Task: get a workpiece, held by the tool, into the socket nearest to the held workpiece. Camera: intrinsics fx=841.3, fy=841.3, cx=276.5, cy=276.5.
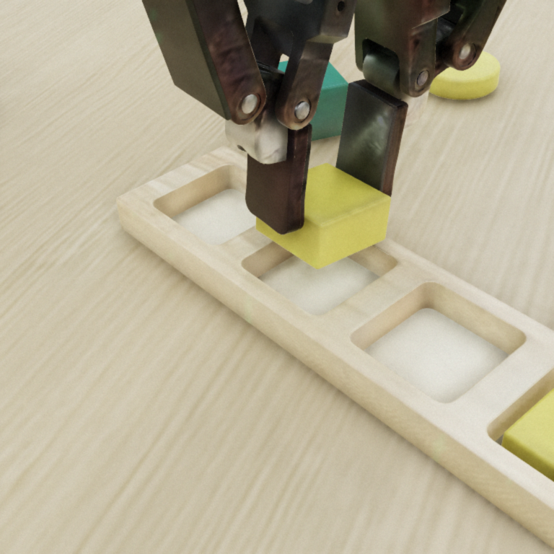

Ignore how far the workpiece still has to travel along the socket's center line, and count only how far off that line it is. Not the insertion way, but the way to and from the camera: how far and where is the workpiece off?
5 mm too far from the camera
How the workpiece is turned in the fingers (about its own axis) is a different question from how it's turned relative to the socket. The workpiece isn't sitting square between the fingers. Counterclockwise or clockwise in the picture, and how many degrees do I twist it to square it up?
Clockwise, 3°
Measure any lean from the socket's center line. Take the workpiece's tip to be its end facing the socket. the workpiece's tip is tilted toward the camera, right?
yes
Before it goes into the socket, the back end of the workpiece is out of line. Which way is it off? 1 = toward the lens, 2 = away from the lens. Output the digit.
2
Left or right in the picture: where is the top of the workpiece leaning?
Right
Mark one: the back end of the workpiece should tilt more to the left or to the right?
left
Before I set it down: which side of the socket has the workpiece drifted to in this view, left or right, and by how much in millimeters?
Right, 1 millimeter
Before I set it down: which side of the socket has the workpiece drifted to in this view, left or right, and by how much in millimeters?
Right, 1 millimeter
